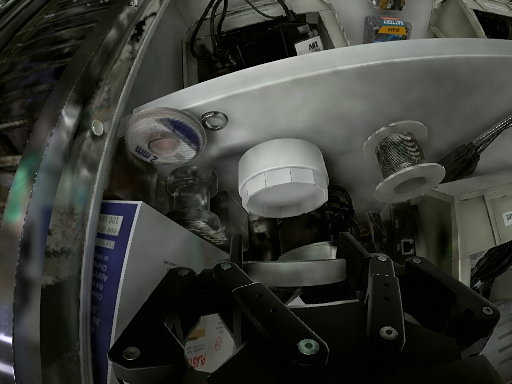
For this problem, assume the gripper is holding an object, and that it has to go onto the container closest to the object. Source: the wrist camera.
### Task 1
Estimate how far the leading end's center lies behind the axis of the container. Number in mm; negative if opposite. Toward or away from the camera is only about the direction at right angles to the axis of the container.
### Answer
0
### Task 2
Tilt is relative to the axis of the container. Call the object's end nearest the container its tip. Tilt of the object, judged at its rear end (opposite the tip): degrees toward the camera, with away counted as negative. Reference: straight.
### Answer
-12°
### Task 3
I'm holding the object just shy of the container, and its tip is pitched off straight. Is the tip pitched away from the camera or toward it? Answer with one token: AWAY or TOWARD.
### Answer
TOWARD
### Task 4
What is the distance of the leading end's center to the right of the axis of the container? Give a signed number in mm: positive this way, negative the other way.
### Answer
0
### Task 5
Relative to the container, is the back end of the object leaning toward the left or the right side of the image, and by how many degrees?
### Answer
Toward the left side, 5 degrees
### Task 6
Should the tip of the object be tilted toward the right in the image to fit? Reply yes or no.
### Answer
no
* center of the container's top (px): (286, 202)
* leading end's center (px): (292, 260)
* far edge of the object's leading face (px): (293, 259)
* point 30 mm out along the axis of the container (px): (291, 247)
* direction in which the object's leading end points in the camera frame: [-0.01, -0.97, 0.24]
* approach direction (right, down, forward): [-0.07, -0.90, 0.44]
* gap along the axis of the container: 39 mm
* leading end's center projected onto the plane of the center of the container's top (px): (285, 202)
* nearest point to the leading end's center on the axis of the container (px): (293, 260)
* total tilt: 13 degrees
